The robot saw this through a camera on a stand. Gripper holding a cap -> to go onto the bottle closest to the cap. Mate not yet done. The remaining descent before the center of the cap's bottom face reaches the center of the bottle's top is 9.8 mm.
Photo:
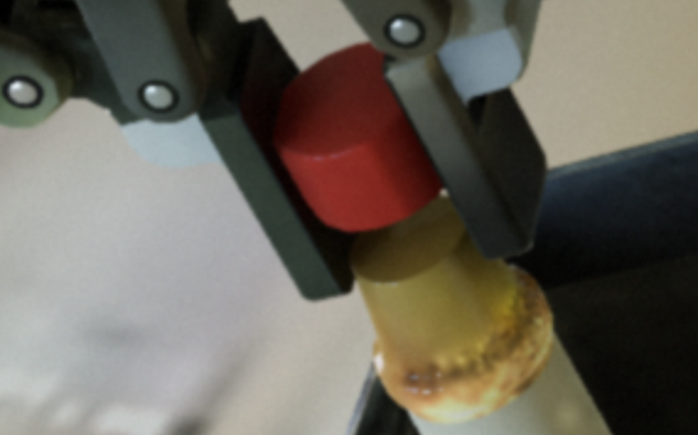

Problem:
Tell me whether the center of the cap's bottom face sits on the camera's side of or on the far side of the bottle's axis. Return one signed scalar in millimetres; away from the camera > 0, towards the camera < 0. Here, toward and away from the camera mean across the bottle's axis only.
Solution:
2.6

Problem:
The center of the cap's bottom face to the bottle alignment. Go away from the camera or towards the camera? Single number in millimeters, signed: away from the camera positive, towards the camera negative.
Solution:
-2.6

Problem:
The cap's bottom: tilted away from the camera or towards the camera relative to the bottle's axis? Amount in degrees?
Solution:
towards, 1°

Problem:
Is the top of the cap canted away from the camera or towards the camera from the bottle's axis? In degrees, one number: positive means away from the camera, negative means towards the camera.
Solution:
1

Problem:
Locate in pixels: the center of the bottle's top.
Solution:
(408, 238)

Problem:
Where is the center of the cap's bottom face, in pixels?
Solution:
(387, 173)

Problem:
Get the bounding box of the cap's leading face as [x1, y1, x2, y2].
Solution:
[312, 116, 463, 231]

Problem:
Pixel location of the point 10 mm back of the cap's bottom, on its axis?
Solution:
(359, 121)

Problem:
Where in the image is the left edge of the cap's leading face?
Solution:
(313, 213)

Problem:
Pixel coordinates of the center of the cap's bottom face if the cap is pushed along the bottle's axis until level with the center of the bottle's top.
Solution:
(414, 222)
